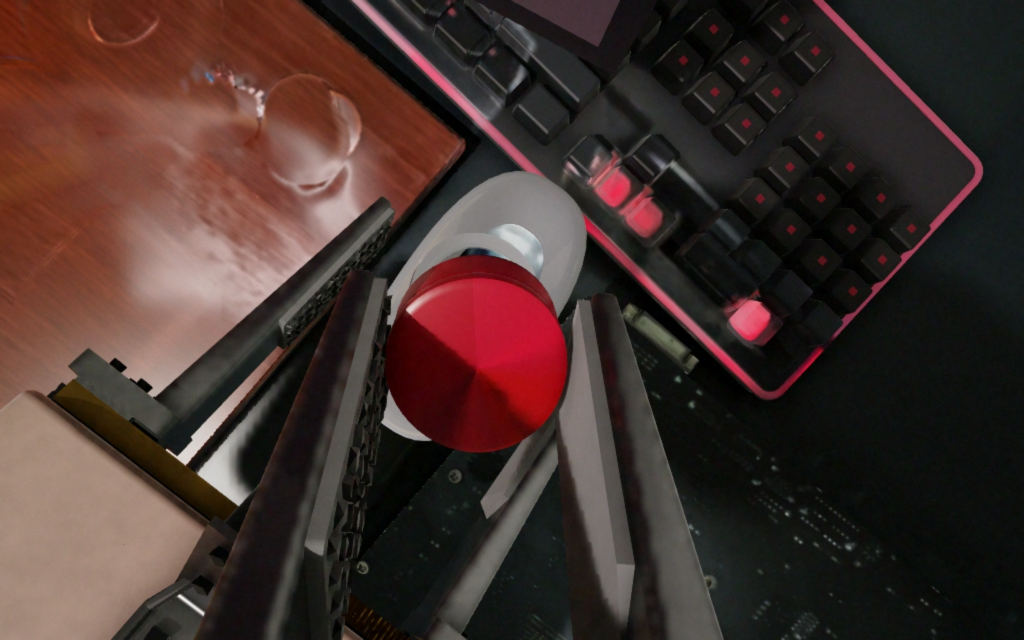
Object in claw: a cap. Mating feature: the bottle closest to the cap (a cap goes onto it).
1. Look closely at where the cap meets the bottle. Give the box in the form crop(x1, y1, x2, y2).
crop(350, 180, 670, 500)
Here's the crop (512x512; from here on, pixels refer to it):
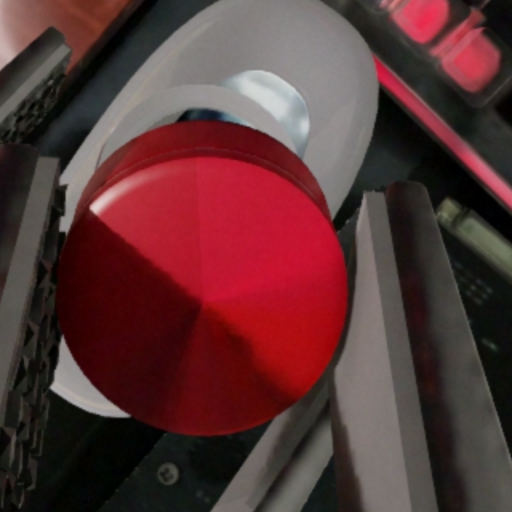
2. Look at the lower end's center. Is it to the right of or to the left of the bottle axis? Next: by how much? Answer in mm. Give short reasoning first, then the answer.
Lower end at (204, 249), bottle at (200, 187)
Gap along the axis ≈ 6.5 mm
Pushed straight on, it lands at (203, 248)
Its miss has a component of 3.3 px right
Scale that way ≈ 8.28 px/mm
Offset = 3.3 / 8.28 = 0.4 mm
So: right, 0.4 mm
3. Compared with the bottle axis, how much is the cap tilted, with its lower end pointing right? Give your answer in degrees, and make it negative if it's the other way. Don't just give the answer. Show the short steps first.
Lower end at (204, 249)
10 mm back along its center line: (203, 277)
If it were straight, that would be at (205, 251)
The difference has a component of 1.3 px left
At about 9.43 px/mm, that's 1.3 / 9.43 = 0.1 mm
Its upper end leans asin(0.1 / 10) = 1° that way, so its lower end points right
So: 1
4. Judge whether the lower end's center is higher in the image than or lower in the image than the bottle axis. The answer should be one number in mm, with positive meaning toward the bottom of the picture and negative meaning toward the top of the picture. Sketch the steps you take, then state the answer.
Lower end at (204, 249), bottle at (200, 187)
Gap along the axis ≈ 6.5 mm
Pushed straight on, it lands at (203, 248)
Its miss has a component of 61.3 px toward the bottom of the picture
Scale that way ≈ 8.27 px/mm
Offset = 61.3 / 8.27 = 7.4 mm
So: 7.4
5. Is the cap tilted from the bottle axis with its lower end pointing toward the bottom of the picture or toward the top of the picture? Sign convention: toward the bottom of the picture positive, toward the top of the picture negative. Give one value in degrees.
-16
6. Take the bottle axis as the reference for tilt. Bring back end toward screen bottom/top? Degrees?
Toward screen top, 16°
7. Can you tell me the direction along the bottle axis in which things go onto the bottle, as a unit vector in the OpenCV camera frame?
[-0.06, 0.01, 1.00]
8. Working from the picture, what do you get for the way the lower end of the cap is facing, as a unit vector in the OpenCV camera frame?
[-0.05, -0.27, 0.96]
